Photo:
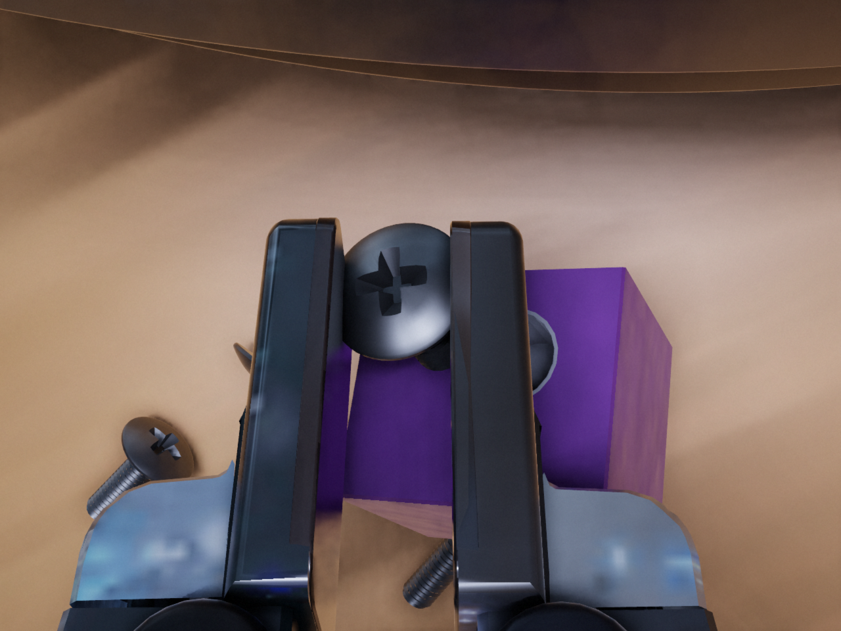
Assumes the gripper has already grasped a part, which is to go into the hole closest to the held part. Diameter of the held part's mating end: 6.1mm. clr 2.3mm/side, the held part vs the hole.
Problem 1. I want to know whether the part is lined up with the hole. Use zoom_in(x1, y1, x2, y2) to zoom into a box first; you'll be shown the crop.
zoom_in(290, 170, 580, 460)
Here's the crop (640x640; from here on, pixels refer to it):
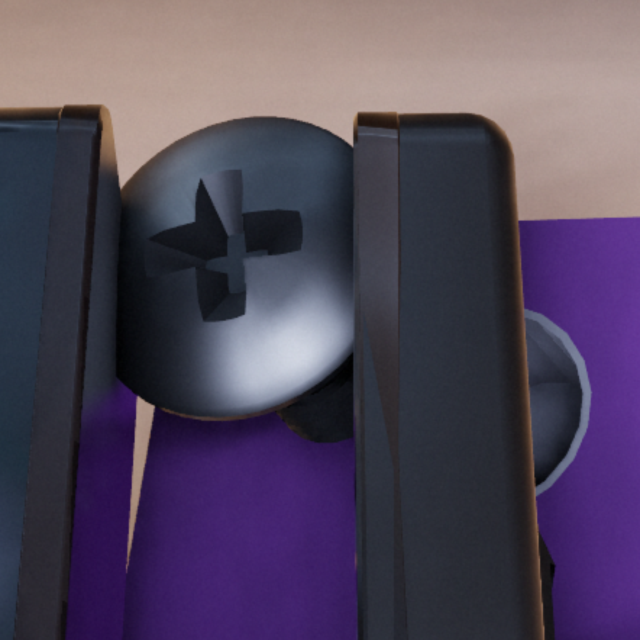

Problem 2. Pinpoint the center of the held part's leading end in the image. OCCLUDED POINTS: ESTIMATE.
(339, 395)

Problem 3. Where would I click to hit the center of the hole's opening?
(482, 408)

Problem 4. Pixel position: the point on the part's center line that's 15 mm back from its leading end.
(245, 273)

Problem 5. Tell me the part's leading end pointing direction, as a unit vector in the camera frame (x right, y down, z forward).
[0.31, 0.40, 0.86]

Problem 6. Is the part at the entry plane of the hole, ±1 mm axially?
no

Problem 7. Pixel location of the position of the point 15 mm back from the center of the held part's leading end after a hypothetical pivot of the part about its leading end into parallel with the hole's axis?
(214, 288)

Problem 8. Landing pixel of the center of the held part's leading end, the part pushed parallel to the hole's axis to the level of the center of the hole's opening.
(368, 419)

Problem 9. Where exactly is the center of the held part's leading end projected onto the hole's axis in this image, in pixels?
(456, 383)

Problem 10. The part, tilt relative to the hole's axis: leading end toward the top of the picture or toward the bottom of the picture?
down
